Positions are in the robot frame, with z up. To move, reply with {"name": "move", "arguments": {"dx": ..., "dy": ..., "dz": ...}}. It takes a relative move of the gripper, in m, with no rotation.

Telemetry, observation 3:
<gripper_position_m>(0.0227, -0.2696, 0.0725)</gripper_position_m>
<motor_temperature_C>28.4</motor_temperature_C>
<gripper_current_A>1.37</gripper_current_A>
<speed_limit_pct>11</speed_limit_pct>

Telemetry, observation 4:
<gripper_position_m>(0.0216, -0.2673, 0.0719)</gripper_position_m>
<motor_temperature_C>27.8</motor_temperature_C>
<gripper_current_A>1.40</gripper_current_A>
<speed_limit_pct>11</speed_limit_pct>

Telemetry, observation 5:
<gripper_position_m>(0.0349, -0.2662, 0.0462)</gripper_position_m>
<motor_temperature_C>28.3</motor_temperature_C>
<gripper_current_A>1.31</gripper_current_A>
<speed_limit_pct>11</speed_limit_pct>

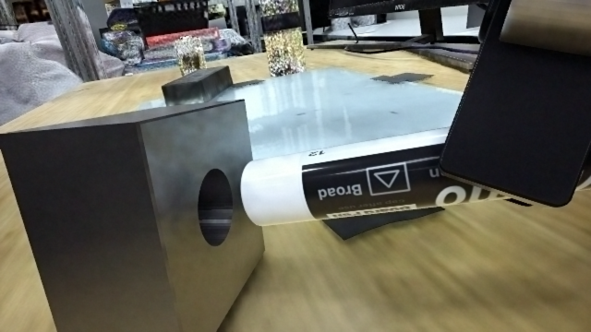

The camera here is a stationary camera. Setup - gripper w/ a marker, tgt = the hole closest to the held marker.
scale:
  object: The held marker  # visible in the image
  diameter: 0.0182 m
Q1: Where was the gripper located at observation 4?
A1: (0.0216, -0.2673, 0.0719)
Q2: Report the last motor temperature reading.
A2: 28.3 C
